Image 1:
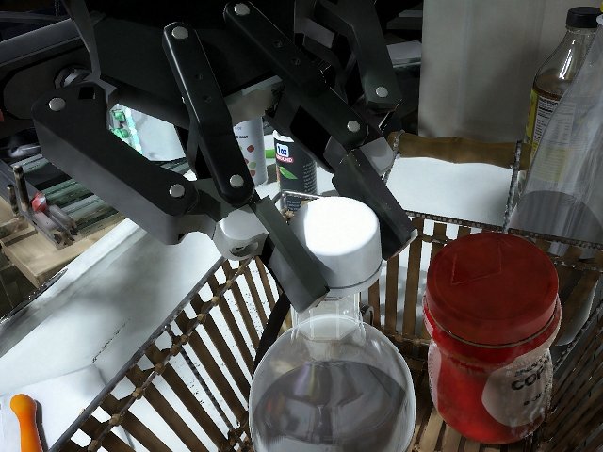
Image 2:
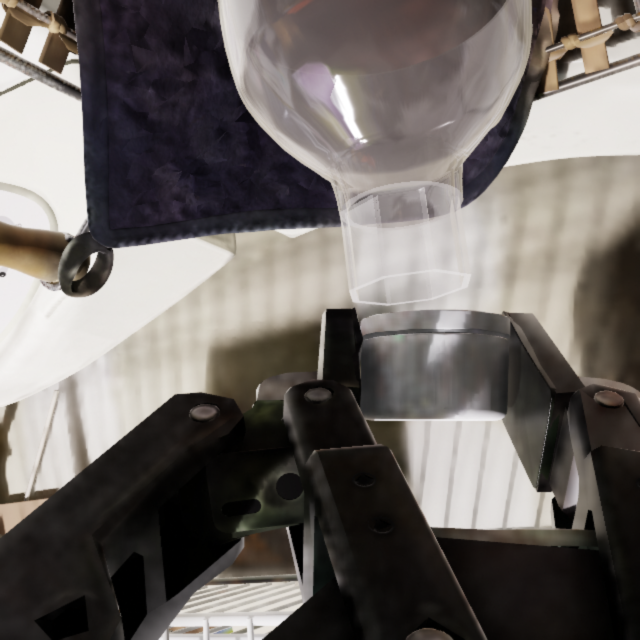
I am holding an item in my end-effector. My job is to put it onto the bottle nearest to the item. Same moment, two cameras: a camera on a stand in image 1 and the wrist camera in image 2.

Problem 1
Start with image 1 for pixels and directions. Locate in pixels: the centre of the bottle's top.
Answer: (324, 281)
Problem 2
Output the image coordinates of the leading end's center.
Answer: (337, 264)
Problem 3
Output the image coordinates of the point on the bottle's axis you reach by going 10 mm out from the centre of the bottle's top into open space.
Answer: (323, 259)
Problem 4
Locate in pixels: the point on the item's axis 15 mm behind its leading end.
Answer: (335, 233)
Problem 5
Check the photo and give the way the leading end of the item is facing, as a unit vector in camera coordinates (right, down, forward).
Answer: [0.09, 0.76, 0.64]
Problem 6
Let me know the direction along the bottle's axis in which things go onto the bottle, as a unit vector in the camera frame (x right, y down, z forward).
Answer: [0.06, 0.84, 0.54]
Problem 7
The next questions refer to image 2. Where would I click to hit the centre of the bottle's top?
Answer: (410, 289)
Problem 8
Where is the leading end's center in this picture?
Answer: (433, 320)
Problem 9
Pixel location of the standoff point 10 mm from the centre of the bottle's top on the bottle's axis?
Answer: (416, 335)
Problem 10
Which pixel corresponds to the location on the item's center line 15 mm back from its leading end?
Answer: (435, 392)
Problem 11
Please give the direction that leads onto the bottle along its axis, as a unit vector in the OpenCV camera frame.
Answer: [-0.10, -0.97, 0.23]
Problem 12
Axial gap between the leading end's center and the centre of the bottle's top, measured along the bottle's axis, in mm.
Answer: 6.7 mm
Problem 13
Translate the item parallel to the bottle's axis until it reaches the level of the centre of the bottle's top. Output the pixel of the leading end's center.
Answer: (429, 290)
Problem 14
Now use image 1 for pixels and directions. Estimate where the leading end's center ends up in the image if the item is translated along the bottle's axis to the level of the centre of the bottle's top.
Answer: (338, 279)
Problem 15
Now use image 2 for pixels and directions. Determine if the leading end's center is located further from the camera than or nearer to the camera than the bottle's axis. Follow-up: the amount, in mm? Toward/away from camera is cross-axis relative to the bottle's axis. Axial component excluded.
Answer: Further, 2.9 mm
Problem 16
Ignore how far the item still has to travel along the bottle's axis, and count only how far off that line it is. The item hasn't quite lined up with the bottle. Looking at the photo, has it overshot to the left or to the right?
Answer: It has overshot to the right.
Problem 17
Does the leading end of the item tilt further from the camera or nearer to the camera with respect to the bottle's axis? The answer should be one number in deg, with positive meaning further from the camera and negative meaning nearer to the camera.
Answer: -4
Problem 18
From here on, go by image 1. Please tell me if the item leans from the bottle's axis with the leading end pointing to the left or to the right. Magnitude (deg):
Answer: Right, 2°
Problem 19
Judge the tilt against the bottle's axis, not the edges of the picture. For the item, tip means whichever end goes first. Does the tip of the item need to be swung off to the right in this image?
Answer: No.
